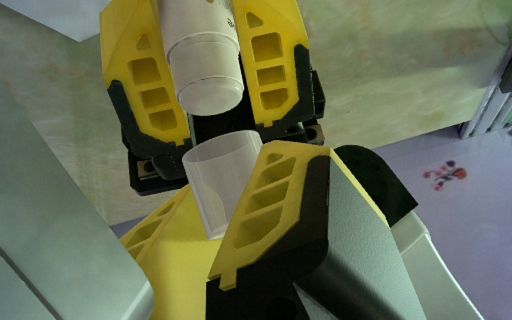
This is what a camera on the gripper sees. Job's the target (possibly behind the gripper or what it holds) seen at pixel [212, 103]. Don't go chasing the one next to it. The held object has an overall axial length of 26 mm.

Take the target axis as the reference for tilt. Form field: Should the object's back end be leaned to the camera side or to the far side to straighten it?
The back end should be leaned 7° to the camera side.
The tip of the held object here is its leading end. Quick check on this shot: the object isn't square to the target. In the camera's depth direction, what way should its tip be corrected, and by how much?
Away from the camera, 7°
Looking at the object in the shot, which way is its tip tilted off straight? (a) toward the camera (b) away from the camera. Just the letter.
a
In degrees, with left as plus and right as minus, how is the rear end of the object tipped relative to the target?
-8°
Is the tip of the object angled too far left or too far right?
Too far left
